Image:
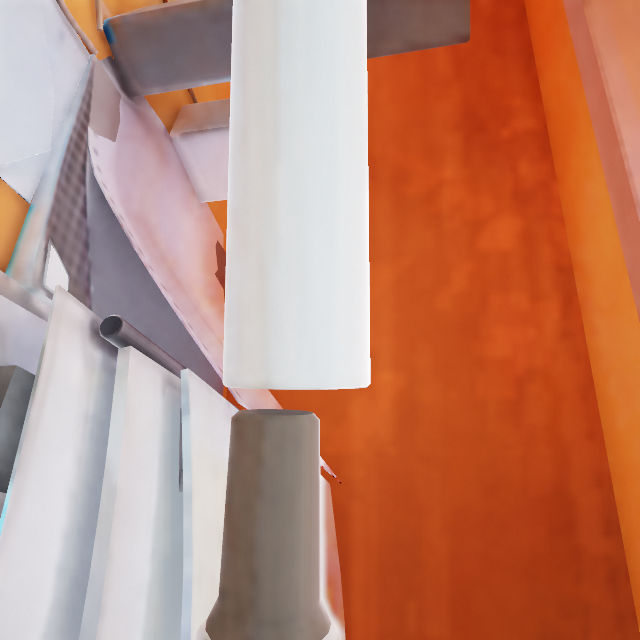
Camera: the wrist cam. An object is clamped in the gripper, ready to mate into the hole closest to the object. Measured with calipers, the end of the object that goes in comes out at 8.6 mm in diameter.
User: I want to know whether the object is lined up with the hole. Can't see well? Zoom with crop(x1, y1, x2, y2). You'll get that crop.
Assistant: crop(0, 290, 350, 640)
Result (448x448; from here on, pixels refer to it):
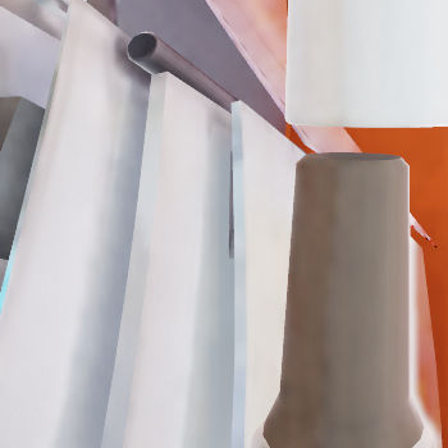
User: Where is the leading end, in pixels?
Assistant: (353, 156)
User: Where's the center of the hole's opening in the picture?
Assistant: (380, 122)
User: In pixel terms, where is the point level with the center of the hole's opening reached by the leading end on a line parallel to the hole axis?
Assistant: (353, 124)
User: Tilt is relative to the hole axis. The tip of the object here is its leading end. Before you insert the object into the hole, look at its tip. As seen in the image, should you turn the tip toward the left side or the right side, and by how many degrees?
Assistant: The left side, 2 degrees
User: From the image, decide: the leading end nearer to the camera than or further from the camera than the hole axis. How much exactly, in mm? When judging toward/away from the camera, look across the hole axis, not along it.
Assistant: Can't tell exactly from this view: somewhere between 7.0 mm nearer and 4.0 mm further. I'd look again from closer, or from another side.
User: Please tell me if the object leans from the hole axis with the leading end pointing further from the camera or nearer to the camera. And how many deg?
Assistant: 0 degrees
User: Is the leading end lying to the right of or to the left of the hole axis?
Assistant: Left
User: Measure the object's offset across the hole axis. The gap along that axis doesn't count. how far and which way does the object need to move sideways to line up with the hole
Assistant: 2.1 mm right
